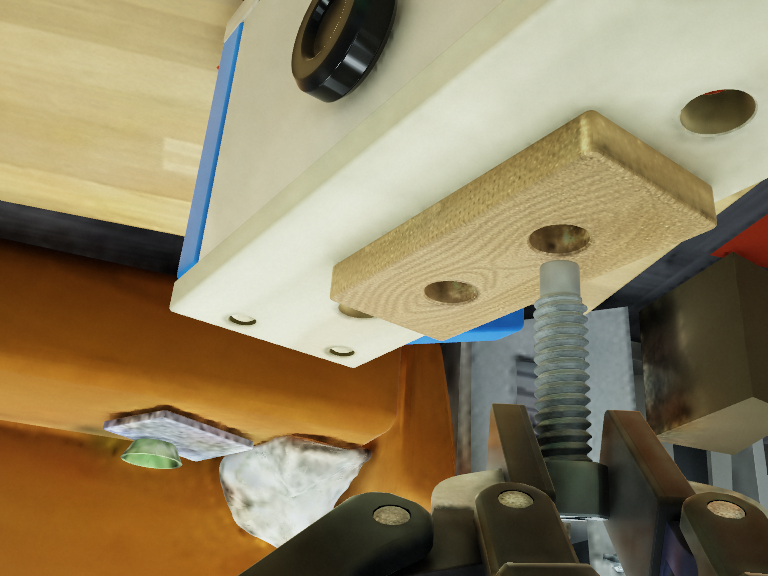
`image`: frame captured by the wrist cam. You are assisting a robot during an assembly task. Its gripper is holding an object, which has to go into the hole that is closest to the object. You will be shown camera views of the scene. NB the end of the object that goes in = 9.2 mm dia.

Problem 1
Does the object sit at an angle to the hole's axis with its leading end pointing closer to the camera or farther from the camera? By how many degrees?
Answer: Closer, 8 degrees
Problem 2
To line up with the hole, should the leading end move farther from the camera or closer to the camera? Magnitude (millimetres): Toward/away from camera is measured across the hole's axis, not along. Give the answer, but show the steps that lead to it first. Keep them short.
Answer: Leading end at (559, 265), hole at (559, 240)
Gap along the axis ≈ 7.1 mm
Pushed straight in, it lands at (558, 236)
Its miss has a component of 4.2 px closer to the camera
Scale that way ≈ 2.29 px/mm
Offset = 4.2 / 2.29 = 1.8 mm
=> Farther, 1.8 mm
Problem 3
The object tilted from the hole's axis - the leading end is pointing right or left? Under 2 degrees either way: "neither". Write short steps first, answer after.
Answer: Leading end at (559, 265)
50 mm back along its center line: (564, 506)
If it were straight, that would be at (567, 501)
The difference has a component of 3.5 px left
At about 5.36 px/mm, that's 3.5 / 5.36 = 0.7 mm
Its back end leans asin(0.7 / 50) = 1° that way, so its leading end points right
=> neither
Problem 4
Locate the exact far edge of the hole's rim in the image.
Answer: (560, 255)
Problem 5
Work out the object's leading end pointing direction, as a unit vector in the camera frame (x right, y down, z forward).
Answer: [0.05, -0.95, 0.31]
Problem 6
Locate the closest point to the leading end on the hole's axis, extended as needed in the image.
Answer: (560, 269)
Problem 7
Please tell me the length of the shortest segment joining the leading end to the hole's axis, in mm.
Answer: 1.8 mm
